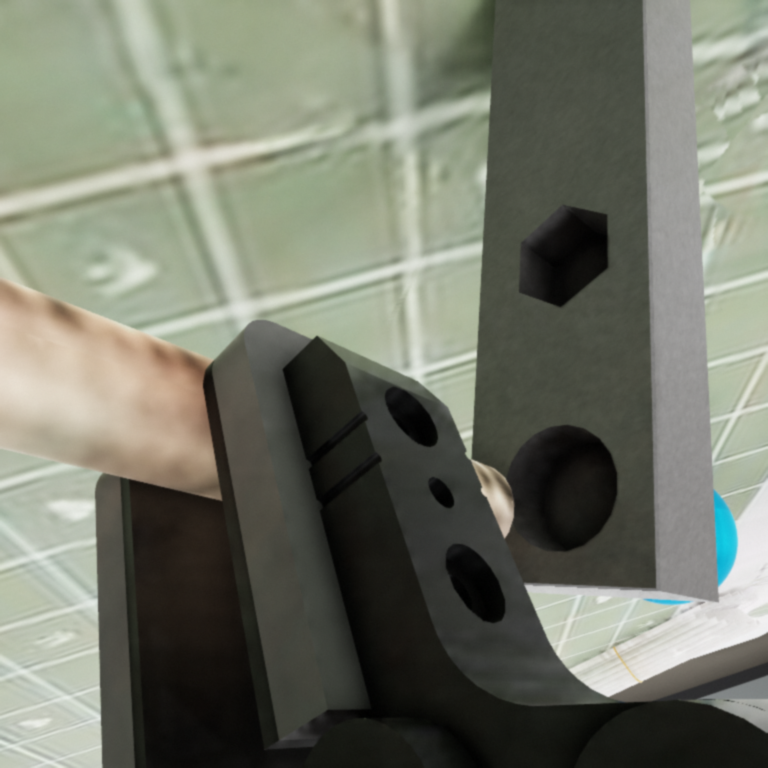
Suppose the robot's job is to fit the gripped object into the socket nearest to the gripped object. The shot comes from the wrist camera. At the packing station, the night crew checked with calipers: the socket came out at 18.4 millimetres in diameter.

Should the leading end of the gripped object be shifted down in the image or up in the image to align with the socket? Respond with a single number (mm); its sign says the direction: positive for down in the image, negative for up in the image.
-6.8
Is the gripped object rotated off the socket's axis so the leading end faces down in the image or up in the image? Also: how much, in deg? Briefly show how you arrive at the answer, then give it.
Leading end at (477, 511)
50 mm back along its center line: (184, 420)
If it were straight, that would be at (179, 434)
The difference has a component of 14.7 px up in the image
At about 9.94 px/mm, that's 14.7 / 9.94 = 1.5 mm
Its rear end leans asin(1.5 / 50) = 2° that way, so its leading end points down in the image
So: down, 2°
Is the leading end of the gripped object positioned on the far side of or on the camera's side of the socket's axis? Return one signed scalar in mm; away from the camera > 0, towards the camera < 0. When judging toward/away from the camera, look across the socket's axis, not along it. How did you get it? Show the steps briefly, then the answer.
Leading end at (477, 511), socket at (557, 486)
Gap along the axis ≈ 6.1 mm
Pushed straight in, it lands at (501, 518)
Its miss has a component of 46.0 px away from the camera
Scale that way ≈ 5.67 px/mm
Offset = 46.0 / 5.67 = 8.1 mm
So: +8.1
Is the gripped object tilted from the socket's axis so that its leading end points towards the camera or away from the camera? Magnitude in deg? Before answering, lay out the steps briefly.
If it were straight, the gripped object would be seen about 38° from end-on
It's seen about 38° from end-on
Its rear end leans 38 - 38 = 0°
So: 0°
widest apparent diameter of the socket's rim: 128 px
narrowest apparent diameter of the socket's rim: 111 px
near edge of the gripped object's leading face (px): (515, 524)
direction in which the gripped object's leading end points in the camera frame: [0.68, 0.30, 0.67]
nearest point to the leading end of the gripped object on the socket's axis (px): (534, 479)
